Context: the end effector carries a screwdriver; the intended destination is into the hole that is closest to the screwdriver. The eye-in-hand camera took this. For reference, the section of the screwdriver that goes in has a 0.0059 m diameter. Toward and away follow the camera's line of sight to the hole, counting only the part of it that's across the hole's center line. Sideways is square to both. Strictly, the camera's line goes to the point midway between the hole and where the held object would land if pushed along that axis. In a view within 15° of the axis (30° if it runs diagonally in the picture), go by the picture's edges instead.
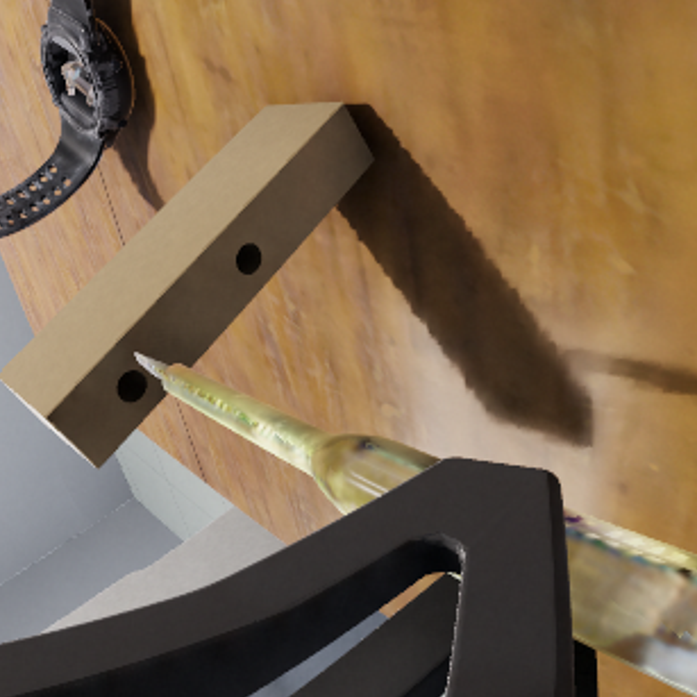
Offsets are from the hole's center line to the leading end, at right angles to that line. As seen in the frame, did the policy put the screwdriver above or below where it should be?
Above
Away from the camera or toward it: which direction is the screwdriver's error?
Toward the camera.
